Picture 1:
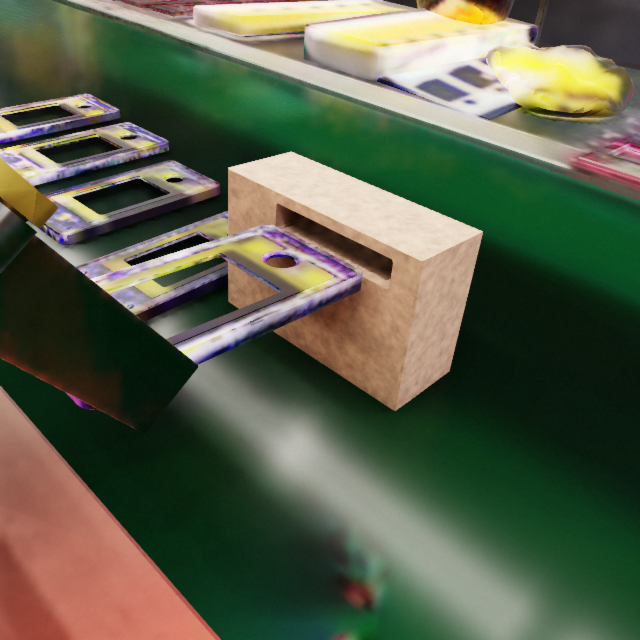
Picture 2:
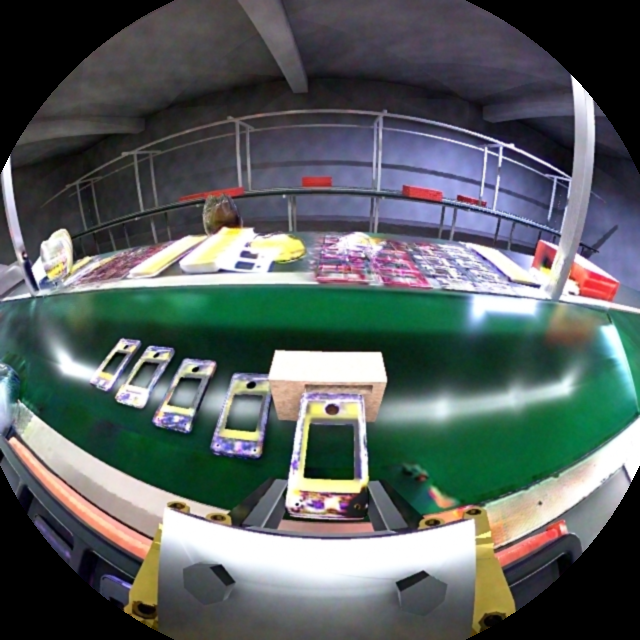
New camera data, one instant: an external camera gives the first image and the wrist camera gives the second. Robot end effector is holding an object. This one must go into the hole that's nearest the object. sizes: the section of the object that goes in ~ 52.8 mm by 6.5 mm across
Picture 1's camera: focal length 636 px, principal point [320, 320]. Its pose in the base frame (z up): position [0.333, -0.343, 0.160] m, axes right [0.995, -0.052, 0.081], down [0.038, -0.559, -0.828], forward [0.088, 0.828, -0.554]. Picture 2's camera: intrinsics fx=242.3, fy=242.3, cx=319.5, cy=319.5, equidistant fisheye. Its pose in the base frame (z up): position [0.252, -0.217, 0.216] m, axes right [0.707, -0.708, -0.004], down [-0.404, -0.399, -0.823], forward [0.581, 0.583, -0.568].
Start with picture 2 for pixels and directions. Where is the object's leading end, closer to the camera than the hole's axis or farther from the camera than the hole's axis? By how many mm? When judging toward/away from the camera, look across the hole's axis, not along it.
farther, 5.2 mm
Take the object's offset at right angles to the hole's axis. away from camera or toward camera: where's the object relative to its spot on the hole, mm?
away from camera, 5.2 mm
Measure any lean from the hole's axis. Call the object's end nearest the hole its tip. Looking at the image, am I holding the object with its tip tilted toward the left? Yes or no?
No
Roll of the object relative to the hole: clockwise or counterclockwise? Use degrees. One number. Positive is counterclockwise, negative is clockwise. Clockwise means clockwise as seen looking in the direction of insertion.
1.0
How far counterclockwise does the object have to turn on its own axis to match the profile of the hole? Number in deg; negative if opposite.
-1.0
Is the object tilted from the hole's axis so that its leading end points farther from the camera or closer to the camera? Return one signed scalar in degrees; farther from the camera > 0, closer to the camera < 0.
0.5
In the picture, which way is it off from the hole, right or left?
left
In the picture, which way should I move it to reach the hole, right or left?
right
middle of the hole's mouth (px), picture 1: [329, 244]
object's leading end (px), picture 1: [315, 253]
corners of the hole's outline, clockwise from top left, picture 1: [276, 202], [393, 260], [388, 290], [275, 230]
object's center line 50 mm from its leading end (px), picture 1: [204, 294]
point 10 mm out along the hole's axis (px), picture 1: [310, 251]
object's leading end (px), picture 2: [332, 394]
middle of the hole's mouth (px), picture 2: [338, 389]
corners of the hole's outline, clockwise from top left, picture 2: [304, 384], [373, 385], [371, 393], [304, 392]
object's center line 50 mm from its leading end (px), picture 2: [330, 446]
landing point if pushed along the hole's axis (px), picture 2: [332, 393]
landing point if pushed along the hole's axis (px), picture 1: [318, 252]
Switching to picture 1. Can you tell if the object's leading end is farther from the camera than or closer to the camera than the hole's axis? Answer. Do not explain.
farther
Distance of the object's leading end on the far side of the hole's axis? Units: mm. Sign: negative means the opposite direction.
7.1
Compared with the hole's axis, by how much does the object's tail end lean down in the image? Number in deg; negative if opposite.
-1.3
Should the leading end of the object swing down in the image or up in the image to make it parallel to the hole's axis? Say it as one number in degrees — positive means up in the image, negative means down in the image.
1.3
